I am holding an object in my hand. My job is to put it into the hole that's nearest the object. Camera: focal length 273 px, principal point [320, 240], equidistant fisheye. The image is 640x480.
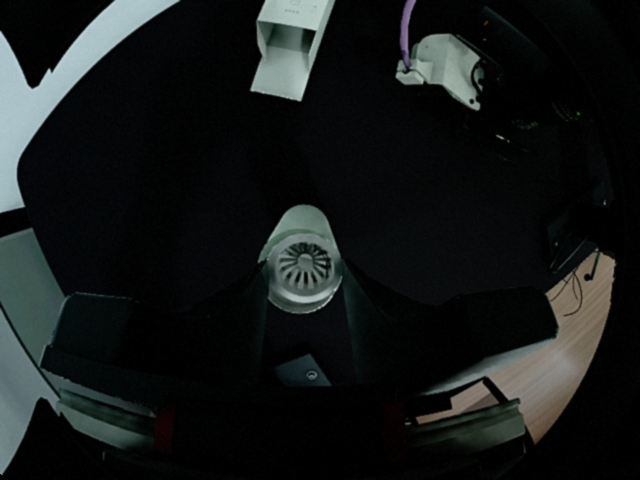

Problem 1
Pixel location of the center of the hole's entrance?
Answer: [298, 279]

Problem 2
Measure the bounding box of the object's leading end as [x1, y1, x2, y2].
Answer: [280, 235, 330, 281]

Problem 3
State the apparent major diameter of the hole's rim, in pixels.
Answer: 73

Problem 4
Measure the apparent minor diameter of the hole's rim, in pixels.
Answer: 67

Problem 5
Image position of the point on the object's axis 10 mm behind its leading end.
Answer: [305, 265]

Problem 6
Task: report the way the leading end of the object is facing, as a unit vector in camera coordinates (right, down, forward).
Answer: [-0.03, -0.31, 0.95]

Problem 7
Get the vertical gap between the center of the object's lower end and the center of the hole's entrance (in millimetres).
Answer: 3.5

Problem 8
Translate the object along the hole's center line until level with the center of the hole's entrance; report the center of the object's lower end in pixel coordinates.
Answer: [305, 257]

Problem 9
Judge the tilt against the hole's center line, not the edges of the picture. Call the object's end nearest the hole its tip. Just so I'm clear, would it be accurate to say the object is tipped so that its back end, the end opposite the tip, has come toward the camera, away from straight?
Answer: No

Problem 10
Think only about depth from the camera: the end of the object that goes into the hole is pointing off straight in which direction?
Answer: Toward the camera

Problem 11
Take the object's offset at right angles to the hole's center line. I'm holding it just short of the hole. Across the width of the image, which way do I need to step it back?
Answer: To the left.

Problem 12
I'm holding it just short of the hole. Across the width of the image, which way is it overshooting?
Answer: To the right.

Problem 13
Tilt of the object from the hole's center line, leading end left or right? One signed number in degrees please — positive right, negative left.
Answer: 0

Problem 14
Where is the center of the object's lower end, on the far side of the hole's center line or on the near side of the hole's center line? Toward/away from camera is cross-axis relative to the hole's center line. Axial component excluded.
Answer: Near side

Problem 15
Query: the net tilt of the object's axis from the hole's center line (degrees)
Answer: 4
